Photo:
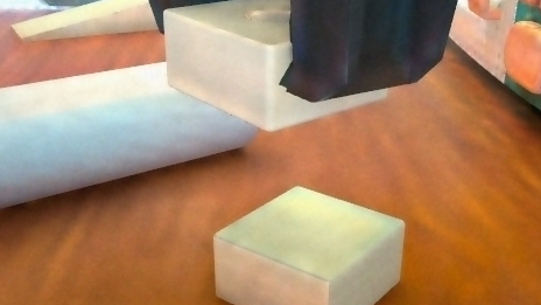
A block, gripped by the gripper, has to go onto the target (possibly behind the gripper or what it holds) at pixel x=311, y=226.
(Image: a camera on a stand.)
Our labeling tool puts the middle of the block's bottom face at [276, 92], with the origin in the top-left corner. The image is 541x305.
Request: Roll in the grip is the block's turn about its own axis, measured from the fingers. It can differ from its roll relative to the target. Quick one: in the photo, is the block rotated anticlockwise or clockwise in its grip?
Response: It's rotated anticlockwise in its grip.

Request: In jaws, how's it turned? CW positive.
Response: -2.6°

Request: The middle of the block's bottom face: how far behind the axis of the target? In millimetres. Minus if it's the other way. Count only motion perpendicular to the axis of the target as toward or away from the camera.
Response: 1

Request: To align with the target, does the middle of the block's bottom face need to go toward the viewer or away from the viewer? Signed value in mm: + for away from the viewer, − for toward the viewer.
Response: -1

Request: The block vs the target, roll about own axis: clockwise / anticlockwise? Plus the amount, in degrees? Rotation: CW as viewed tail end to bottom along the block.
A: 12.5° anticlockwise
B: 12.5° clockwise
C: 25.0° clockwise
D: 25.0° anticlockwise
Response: B

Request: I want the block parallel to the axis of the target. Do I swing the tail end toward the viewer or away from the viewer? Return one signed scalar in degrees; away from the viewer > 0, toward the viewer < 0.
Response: 0.4

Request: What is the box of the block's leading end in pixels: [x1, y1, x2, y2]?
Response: [165, 61, 389, 134]

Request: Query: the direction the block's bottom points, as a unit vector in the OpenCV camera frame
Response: [-0.04, 0.89, 0.46]

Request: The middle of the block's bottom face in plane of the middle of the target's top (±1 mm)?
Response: No

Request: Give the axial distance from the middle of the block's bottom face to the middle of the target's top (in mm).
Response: 29

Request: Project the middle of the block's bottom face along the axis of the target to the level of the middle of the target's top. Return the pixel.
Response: [276, 224]

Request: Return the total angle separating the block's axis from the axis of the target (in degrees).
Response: 0.6
